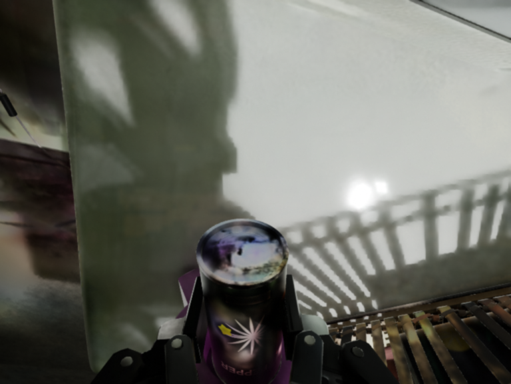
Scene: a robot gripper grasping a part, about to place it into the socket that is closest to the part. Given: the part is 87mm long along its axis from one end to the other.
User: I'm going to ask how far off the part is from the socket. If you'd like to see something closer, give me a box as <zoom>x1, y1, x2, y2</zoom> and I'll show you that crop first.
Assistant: <zoom>140, 194, 330, 384</zoom>
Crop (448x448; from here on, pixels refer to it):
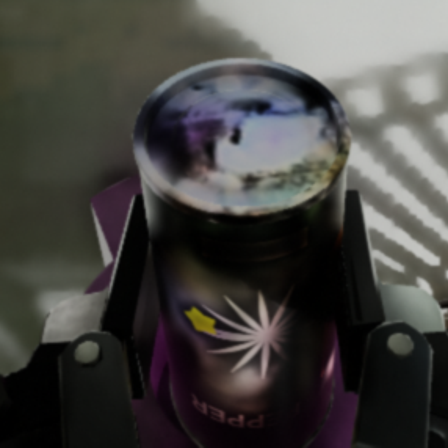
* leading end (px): [251, 376]
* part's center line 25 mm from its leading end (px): [249, 319]
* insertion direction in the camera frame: [-0.01, 0.79, 0.61]
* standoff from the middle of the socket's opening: 5.3 mm
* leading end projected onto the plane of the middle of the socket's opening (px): [252, 385]
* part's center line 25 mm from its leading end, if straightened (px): [251, 326]
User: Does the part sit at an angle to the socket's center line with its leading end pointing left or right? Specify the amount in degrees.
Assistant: 1 degree right
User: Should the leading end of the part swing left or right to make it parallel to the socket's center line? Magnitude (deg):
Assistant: 1 degree left
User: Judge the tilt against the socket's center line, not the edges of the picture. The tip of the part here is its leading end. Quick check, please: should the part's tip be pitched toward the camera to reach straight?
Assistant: No
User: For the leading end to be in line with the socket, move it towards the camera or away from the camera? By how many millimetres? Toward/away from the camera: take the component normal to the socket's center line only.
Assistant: 7.2 mm away
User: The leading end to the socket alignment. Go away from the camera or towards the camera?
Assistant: away
